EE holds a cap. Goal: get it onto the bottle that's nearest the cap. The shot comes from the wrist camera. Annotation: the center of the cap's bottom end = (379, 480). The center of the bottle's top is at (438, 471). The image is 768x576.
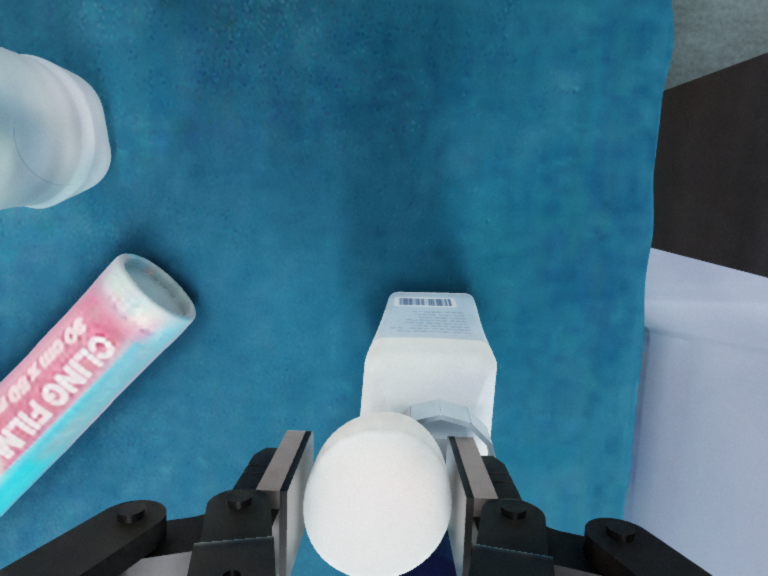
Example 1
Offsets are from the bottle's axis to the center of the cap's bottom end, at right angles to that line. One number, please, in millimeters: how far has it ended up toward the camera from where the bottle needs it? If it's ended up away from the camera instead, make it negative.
+0.7 mm
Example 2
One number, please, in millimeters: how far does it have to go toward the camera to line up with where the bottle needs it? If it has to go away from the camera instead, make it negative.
-0.7 mm
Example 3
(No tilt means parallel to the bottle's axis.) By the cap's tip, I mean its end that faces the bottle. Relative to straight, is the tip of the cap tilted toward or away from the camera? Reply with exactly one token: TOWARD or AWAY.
AWAY
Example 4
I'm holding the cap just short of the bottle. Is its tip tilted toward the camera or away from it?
Away from the camera.
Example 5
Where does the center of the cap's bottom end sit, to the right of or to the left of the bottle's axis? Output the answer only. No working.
left
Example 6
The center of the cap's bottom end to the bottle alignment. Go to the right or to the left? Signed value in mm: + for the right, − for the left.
+15.7
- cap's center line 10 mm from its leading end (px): (378, 495)
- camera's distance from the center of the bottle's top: 15.9 cm
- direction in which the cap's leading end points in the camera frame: [0.02, -0.01, 1.00]
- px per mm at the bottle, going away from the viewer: 3.4
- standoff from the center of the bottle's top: 6.2 mm
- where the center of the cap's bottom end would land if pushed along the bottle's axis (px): (380, 468)
